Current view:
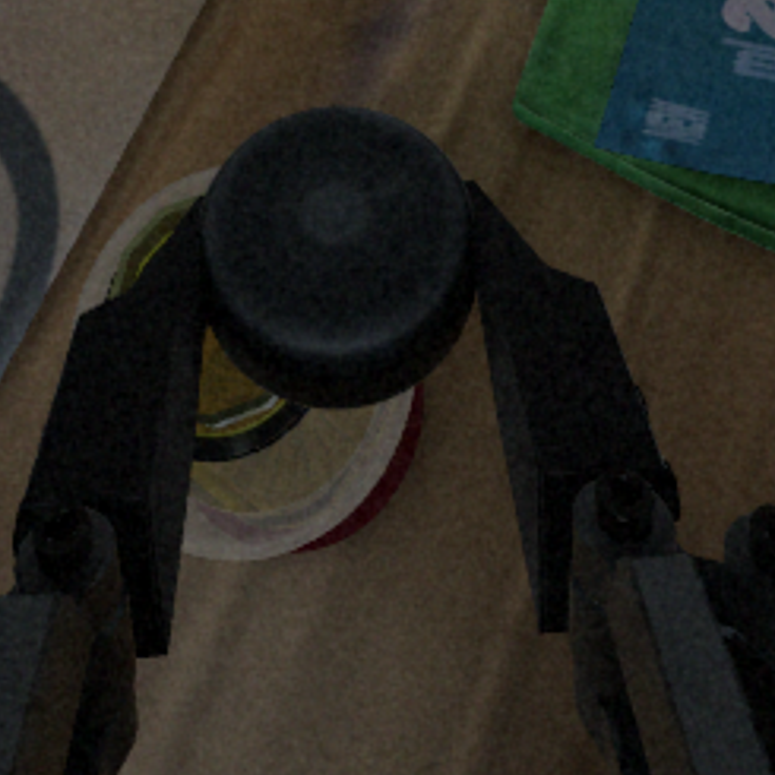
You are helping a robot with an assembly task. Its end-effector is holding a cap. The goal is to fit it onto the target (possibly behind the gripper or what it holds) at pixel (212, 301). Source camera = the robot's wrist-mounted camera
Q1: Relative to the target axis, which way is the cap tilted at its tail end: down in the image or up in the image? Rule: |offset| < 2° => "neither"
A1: up
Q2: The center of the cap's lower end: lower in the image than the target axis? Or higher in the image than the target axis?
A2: higher
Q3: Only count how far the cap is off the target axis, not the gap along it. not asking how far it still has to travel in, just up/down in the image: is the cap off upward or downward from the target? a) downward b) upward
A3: b
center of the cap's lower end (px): [338, 262]
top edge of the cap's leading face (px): [340, 142]
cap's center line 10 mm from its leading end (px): [335, 226]
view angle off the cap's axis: 29°
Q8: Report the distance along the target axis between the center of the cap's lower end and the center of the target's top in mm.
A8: Can't tell exactly when looking along the axis: about 16 to 36 mm. A look from the side would settle it.
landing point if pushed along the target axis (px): [342, 286]
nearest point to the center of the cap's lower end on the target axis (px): [192, 278]
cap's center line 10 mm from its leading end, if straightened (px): [337, 250]
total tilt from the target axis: 19°
